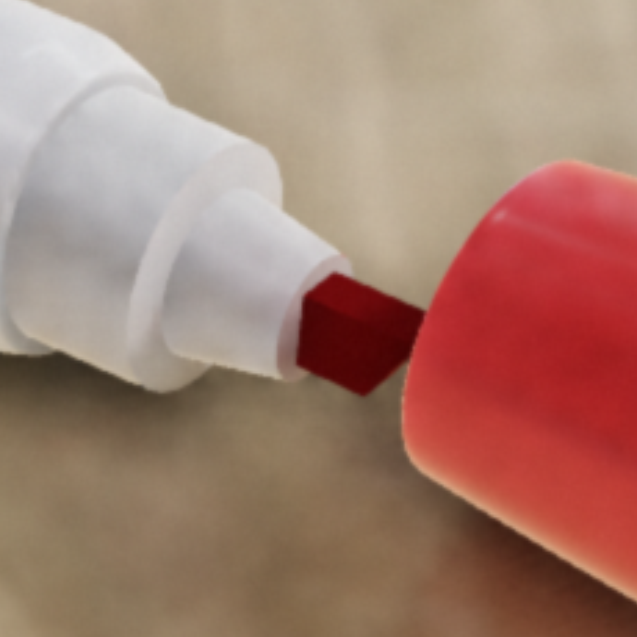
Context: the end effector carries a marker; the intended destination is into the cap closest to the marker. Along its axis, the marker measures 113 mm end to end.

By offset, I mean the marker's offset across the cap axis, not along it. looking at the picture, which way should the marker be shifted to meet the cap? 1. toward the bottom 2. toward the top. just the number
2
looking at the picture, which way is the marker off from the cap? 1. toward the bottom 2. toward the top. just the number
1
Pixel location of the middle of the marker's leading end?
(430, 355)
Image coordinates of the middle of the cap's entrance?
(501, 320)
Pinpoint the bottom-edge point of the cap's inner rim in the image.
(435, 461)
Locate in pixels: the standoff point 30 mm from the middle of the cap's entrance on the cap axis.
(4, 104)
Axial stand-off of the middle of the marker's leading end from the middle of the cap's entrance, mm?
3 mm
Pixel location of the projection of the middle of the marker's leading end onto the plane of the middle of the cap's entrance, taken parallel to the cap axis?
(478, 377)
